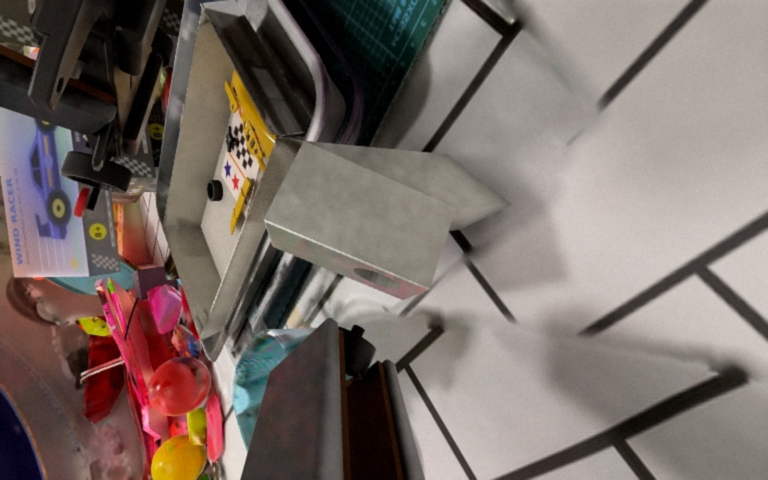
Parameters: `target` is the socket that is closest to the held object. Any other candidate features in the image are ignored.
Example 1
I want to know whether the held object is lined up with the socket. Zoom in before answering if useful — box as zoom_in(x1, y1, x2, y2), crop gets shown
zoom_in(300, 240, 450, 390)
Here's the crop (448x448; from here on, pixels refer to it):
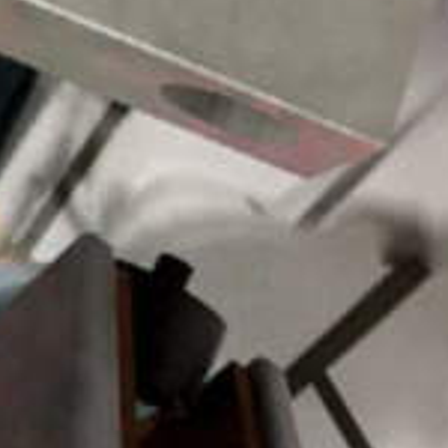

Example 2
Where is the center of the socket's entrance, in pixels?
(230, 115)

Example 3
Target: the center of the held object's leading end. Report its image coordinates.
(177, 262)

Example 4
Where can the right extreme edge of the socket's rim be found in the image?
(300, 143)

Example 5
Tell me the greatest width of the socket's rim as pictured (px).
150 px

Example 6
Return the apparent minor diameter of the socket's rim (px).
32 px

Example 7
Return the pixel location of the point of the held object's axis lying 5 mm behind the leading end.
(154, 305)

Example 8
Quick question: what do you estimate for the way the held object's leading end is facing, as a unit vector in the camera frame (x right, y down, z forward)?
[0.43, -0.77, 0.47]

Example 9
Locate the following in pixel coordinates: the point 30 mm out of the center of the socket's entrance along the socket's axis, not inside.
(133, 369)

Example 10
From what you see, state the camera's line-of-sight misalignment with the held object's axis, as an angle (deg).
75°

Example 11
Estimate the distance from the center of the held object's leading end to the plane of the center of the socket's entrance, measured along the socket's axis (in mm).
18.5 mm

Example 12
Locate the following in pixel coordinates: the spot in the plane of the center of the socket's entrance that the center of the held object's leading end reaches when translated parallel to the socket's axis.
(238, 102)

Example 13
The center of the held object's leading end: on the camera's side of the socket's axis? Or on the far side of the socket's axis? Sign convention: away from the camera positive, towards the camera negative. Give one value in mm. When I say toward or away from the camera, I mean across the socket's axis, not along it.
-8.0

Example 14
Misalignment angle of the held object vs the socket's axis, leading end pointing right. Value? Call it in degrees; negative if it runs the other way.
+7

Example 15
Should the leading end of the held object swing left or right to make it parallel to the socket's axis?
left

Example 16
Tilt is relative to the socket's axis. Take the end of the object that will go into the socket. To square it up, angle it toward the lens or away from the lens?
Toward the lens

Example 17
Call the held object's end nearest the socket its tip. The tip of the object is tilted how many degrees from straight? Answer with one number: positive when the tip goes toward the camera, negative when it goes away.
-10°
